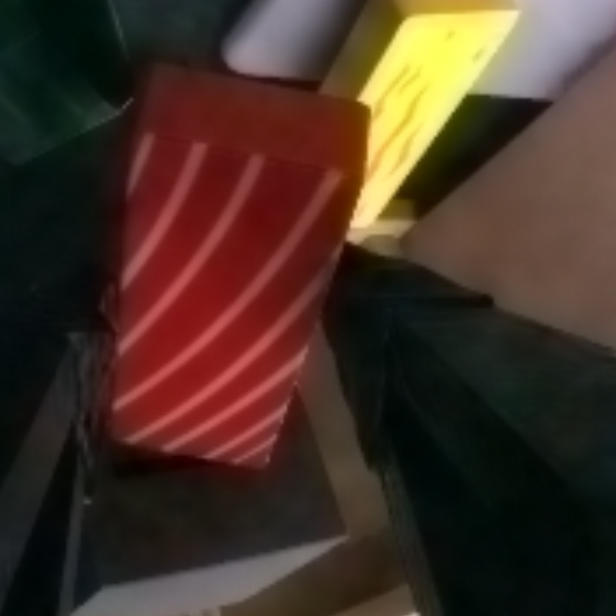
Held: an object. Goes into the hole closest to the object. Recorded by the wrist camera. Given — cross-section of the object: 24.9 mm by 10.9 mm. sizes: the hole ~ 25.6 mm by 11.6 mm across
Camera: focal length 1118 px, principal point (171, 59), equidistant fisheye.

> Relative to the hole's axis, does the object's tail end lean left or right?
Left

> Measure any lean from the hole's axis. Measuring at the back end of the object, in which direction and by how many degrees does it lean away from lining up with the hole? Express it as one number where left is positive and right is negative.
+14°

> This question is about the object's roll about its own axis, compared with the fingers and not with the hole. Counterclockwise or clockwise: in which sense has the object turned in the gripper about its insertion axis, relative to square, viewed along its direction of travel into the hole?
Clockwise

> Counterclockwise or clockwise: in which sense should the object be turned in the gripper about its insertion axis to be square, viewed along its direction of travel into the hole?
Counterclockwise

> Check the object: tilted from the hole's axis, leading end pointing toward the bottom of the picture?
Yes

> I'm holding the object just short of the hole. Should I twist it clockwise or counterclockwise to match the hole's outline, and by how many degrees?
Counterclockwise, 27 degrees.

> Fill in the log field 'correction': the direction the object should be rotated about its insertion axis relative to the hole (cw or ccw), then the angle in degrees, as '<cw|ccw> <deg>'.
ccw 27

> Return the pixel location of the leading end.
(192, 426)

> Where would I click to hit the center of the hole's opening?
(181, 435)

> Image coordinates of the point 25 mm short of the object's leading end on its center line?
(208, 351)

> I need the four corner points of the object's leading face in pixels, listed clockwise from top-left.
(122, 381), (274, 411), (264, 471), (107, 440)

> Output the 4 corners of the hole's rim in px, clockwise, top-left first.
(98, 412), (241, 392), (262, 455), (115, 480)

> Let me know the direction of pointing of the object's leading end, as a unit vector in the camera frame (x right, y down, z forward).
[-0.07, 0.69, 0.72]

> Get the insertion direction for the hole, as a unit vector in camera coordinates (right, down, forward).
[-0.31, 0.62, 0.72]

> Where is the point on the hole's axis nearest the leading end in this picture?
(189, 426)

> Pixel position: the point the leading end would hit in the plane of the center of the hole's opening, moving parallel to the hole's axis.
(184, 434)

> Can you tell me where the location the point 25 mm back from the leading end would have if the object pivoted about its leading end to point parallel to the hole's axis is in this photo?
(251, 362)
